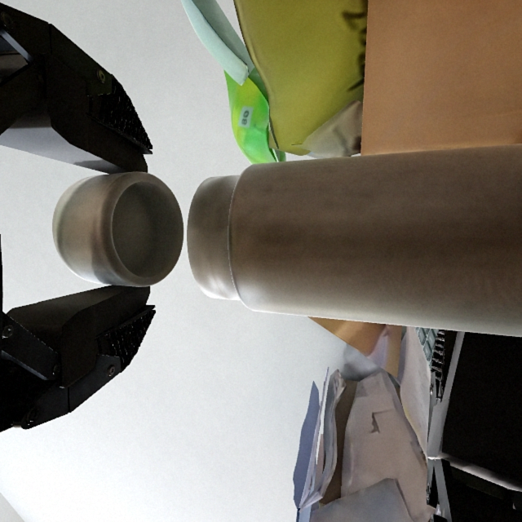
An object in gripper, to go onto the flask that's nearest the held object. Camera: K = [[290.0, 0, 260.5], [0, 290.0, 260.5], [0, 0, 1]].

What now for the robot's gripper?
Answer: Move the object 4 mm toward the bottom of the picture and 13 mm toward the viewer. Then slide it straight on.
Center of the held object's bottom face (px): [151, 230]
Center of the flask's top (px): [218, 238]
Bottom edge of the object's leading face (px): [153, 285]
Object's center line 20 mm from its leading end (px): [123, 230]
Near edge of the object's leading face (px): [103, 229]
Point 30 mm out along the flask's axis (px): [163, 238]
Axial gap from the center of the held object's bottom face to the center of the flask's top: 47 mm
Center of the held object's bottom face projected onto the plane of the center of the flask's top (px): [230, 229]
